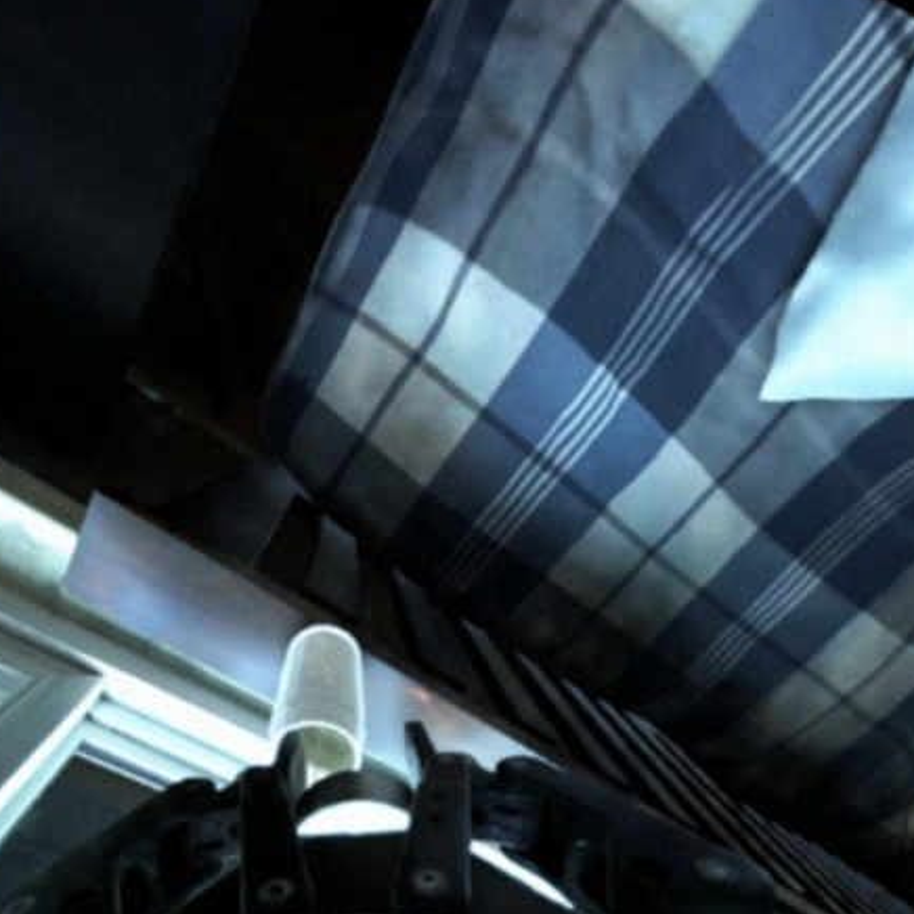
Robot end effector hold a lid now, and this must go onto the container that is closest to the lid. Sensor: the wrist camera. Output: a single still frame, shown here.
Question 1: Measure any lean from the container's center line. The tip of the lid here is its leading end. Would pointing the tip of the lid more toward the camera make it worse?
No

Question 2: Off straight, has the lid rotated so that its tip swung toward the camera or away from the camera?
Away from the camera

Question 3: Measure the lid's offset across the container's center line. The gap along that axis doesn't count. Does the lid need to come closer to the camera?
No.

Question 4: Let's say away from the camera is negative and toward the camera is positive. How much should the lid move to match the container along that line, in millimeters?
-5.2 mm

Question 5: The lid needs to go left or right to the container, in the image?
Left

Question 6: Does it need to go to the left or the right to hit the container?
left

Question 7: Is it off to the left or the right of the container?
right
